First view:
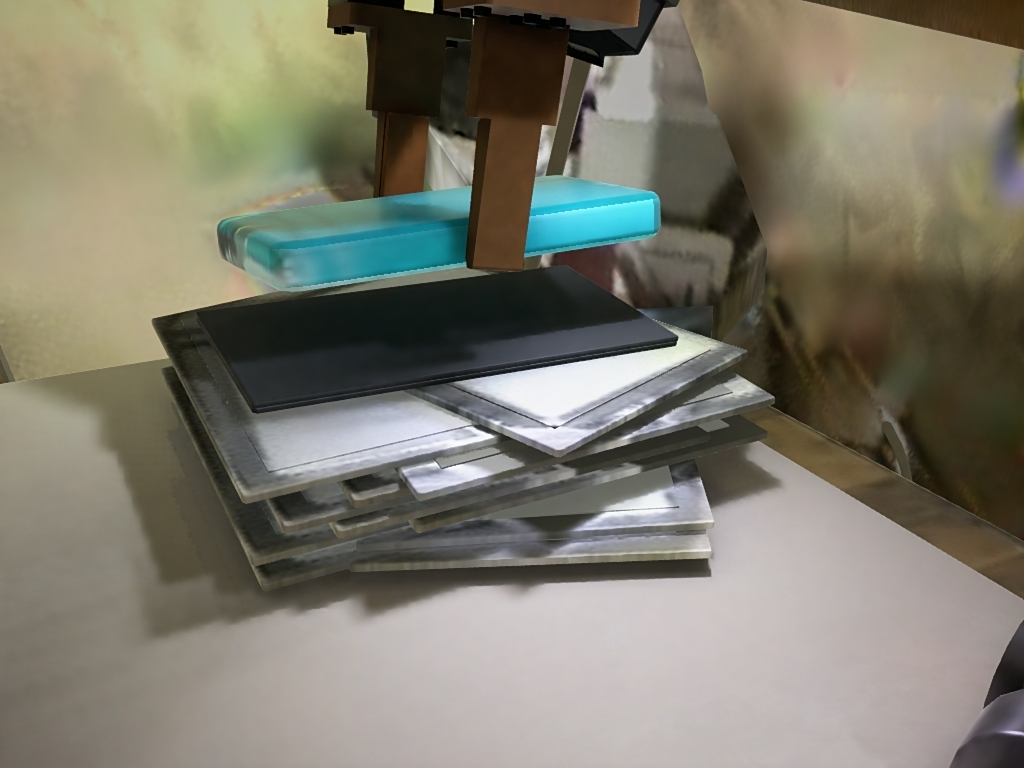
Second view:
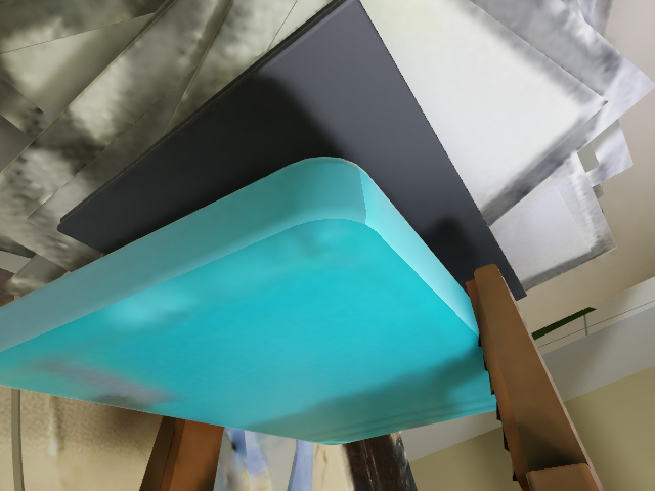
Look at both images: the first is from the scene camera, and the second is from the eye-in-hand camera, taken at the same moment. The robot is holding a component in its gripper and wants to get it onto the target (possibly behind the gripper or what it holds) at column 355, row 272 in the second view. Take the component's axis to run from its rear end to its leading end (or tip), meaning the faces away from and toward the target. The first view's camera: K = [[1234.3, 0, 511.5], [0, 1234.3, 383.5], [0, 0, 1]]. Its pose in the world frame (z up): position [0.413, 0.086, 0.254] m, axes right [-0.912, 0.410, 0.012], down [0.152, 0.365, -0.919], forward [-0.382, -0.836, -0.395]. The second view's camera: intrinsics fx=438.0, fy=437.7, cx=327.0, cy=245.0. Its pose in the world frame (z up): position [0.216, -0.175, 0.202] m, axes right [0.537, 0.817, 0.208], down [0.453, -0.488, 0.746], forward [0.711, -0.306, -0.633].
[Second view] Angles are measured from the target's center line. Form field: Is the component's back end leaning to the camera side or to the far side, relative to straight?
The back end leans 5° to the far side.

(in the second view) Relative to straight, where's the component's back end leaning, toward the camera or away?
It's leaning away from the camera.

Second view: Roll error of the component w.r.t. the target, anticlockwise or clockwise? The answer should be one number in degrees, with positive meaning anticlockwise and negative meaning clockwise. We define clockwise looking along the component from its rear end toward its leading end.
0

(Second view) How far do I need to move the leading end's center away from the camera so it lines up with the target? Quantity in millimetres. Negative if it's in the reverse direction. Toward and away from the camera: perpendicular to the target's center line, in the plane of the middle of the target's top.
2

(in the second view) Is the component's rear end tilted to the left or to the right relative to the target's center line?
left

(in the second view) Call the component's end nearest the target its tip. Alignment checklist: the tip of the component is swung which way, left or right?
right
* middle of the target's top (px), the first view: x=432, y=323
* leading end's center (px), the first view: x=441, y=248
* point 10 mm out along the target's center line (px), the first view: x=432, y=287
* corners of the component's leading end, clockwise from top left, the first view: x=218, y=260, x=561, y=211, x=677, y=235, x=278, y=297
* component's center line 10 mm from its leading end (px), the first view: x=437, y=211
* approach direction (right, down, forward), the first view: [-0.01, 0.92, 0.39]
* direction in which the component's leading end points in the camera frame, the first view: [0.08, 0.96, 0.27]
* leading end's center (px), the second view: x=325, y=341
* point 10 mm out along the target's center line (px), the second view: x=365, y=305
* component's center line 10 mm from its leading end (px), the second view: x=329, y=385
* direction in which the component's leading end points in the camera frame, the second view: [-0.09, -0.83, 0.56]
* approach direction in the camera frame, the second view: [-0.21, -0.75, 0.63]
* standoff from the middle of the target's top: 17 mm
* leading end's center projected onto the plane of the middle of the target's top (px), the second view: x=311, y=280
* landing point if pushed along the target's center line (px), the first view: x=441, y=308
